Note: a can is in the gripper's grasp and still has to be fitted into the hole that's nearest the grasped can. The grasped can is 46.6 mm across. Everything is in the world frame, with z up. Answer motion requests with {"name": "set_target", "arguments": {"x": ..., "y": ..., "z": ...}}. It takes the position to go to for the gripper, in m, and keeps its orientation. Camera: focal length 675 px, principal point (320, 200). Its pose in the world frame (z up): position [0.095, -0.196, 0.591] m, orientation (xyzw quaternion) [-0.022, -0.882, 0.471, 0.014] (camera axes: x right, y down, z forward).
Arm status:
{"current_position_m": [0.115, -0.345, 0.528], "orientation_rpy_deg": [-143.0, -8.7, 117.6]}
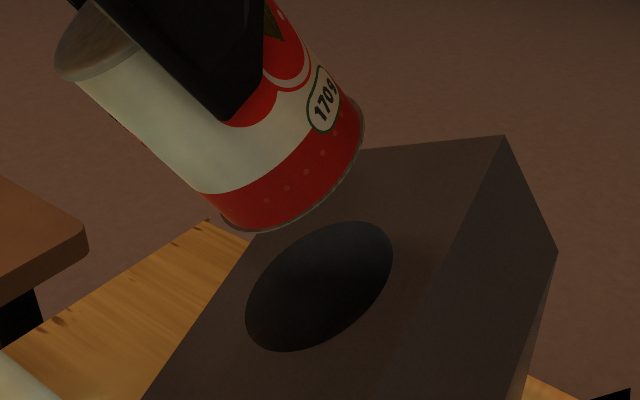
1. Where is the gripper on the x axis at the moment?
0.115 m

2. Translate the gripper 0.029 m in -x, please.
{"name": "set_target", "arguments": {"x": 0.086, "y": -0.345, "z": 0.528}}

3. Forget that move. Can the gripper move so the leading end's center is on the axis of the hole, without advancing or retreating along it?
{"name": "set_target", "arguments": {"x": 0.125, "y": -0.337, "z": 0.522}}
